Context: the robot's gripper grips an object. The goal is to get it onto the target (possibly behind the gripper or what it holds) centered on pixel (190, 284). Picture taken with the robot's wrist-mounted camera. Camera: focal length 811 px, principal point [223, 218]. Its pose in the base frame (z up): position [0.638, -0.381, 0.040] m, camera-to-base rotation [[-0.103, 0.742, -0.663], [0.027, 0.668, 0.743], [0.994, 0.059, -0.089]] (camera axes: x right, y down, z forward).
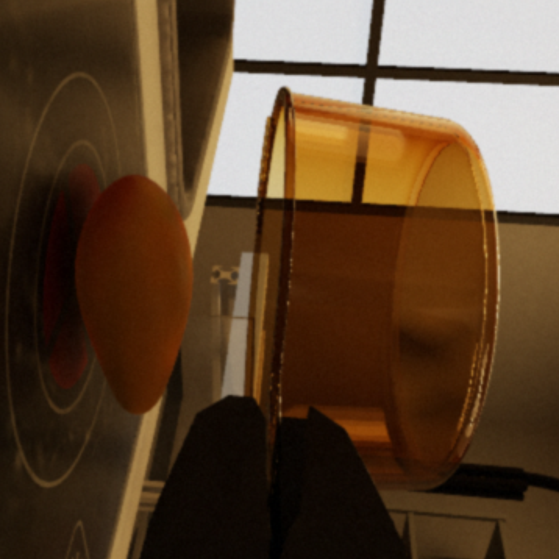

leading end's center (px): [261, 286]
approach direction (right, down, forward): [-0.99, -0.06, 0.09]
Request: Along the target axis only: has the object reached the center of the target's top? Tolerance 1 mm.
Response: no
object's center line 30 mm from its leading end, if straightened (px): [403, 295]
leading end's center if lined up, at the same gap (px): [261, 288]
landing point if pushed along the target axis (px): [187, 281]
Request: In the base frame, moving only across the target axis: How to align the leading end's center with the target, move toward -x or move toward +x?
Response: -x
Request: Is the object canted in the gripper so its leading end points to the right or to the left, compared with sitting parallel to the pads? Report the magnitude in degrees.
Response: left, 90°
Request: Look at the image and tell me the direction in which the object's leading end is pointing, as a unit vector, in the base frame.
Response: [0.05, -0.09, -0.99]
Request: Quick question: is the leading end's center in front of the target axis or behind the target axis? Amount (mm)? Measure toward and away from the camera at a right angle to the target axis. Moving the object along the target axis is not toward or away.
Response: Can't tell exactly from this view: somewhere between 10.0 mm in front and 2.0 mm behind. A closer look or another angle would help.
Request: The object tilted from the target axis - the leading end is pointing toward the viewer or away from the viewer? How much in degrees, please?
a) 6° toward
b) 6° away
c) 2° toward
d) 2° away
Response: a
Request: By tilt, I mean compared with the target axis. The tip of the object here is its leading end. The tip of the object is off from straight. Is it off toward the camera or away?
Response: toward
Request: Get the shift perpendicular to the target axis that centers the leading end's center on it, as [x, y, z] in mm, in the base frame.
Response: [-3.0, 4.8, 0.0]
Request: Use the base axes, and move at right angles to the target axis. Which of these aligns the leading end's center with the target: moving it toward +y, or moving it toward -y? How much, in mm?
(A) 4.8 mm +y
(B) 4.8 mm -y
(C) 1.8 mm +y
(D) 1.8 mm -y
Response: A
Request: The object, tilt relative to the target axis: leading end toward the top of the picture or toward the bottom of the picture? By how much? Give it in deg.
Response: up, 1°
